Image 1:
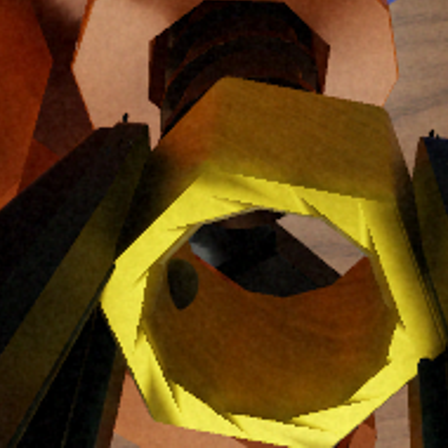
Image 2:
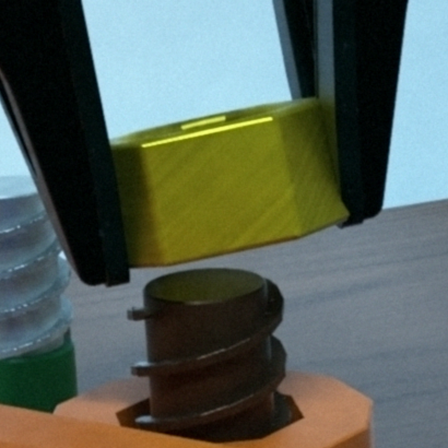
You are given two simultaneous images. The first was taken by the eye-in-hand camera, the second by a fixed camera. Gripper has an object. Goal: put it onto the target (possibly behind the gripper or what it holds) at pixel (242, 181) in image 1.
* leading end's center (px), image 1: (278, 207)
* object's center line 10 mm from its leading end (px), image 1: (272, 272)
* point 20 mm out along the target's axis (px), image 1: (246, 344)
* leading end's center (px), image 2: (229, 243)
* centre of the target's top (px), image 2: (204, 284)
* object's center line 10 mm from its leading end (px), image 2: (213, 167)
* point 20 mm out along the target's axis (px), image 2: (195, 132)
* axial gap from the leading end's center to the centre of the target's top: 4.7 mm
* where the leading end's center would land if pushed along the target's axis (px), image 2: (231, 279)
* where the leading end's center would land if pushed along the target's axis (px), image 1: (275, 174)
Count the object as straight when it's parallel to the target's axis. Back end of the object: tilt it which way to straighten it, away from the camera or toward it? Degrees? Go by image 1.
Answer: Away from the camera, 12°
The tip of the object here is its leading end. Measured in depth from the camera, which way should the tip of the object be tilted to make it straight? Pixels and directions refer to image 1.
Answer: Toward the camera
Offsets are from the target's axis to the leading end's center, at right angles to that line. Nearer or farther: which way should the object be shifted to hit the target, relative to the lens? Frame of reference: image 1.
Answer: Farther
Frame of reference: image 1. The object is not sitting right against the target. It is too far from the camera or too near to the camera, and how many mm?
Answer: Too near to the camera, by 0.6 mm.
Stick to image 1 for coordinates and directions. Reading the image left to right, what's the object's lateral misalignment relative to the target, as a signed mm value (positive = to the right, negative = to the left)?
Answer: +3.8 mm
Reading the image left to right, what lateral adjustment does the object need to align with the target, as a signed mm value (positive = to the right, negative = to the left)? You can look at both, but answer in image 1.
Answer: -3.8 mm
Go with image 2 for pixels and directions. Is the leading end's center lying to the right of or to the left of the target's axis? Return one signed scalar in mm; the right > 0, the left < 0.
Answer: 3.5
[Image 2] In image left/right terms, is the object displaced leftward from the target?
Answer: No
